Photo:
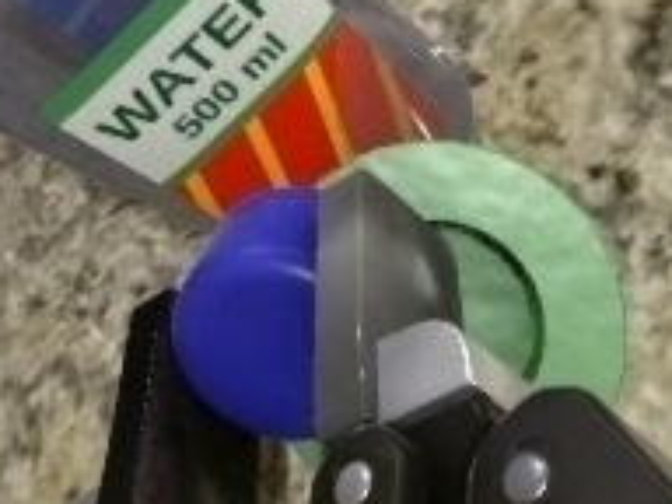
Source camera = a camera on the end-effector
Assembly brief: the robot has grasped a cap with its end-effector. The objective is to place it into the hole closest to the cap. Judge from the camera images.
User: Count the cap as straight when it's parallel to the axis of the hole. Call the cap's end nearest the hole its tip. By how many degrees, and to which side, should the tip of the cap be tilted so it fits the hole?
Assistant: 9° to the left

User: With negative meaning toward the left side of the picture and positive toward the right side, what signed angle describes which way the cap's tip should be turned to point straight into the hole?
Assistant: -9°

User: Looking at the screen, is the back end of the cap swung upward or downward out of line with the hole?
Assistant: downward

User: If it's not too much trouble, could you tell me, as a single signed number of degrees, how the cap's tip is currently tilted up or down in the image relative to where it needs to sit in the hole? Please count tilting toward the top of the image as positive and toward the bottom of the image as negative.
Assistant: +26°

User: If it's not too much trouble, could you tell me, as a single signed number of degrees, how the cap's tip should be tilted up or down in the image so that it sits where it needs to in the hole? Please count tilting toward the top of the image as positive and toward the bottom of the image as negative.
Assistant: -26°

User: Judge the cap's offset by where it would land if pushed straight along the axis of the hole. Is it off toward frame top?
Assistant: Yes

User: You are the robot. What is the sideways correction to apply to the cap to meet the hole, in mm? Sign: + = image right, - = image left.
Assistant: +19 mm

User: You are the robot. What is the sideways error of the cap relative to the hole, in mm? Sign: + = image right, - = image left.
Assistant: -19 mm

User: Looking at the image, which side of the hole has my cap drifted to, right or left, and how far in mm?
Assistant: Left, 19 mm
